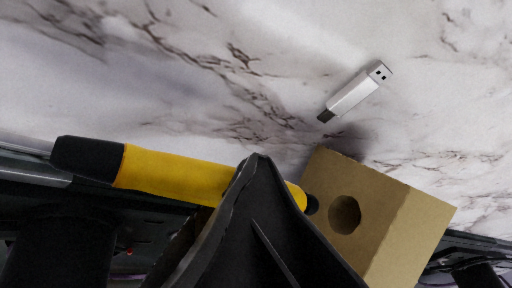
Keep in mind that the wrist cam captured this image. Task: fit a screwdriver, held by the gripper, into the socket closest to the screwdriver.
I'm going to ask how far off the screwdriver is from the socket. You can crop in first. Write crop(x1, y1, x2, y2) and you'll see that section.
crop(290, 150, 390, 250)
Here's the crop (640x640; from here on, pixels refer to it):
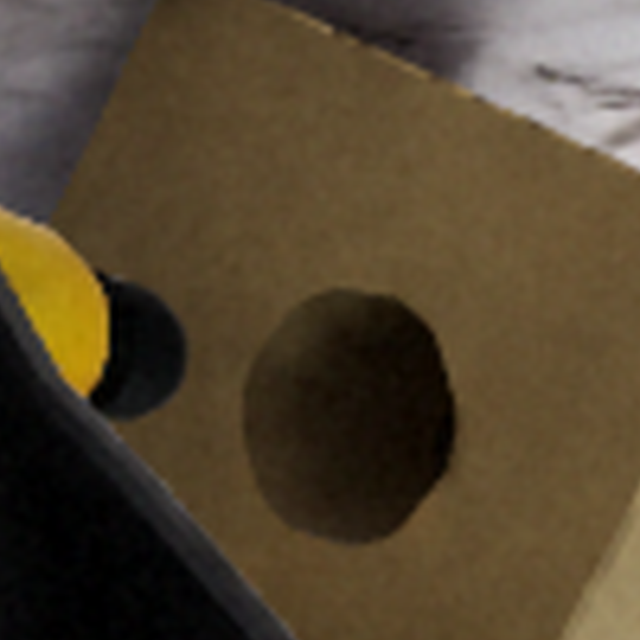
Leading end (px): (154, 358)
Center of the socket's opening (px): (342, 413)
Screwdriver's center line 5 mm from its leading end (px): (114, 349)
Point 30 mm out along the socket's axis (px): (106, 347)
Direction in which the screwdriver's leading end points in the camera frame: [0.80, 0.27, 0.54]
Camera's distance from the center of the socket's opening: 16.8 cm
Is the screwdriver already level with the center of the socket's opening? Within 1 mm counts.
No
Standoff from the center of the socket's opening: 16.4 mm
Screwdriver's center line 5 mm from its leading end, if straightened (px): (114, 346)
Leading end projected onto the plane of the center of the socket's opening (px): (276, 392)
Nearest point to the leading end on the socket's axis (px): (219, 378)
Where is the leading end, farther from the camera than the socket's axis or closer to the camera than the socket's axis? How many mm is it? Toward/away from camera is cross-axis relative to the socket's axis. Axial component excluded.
Farther, 7.7 mm
